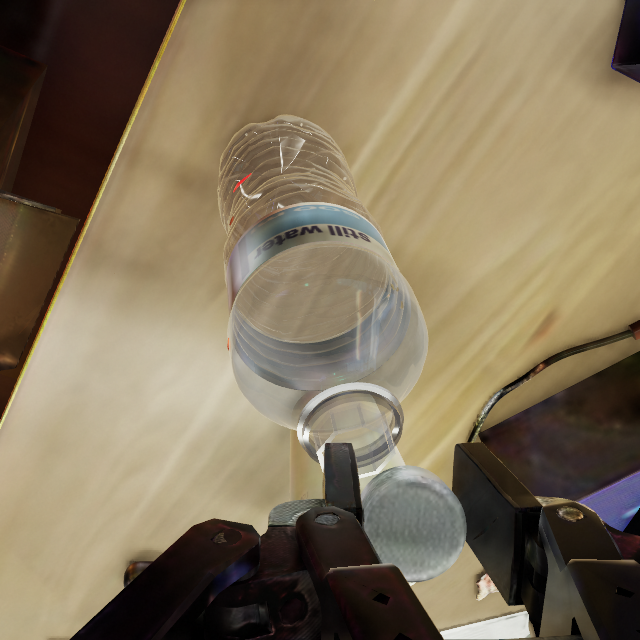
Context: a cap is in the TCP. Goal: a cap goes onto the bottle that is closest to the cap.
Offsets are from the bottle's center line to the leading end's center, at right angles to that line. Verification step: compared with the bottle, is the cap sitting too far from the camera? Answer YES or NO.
YES
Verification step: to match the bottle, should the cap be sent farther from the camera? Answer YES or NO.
NO
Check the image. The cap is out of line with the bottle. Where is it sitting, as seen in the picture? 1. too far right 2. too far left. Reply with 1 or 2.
1
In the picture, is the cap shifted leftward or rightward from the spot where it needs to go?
It's shifted rightward.
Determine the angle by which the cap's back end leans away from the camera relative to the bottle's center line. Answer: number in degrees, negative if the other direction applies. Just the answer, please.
-29
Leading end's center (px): (405, 515)
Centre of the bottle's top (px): (356, 453)
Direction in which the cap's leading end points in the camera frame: [-0.08, -0.11, 0.99]
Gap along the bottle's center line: 14.8 mm
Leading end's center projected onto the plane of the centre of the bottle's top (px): (392, 471)
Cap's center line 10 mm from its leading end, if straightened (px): (416, 549)
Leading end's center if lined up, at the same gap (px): (368, 498)
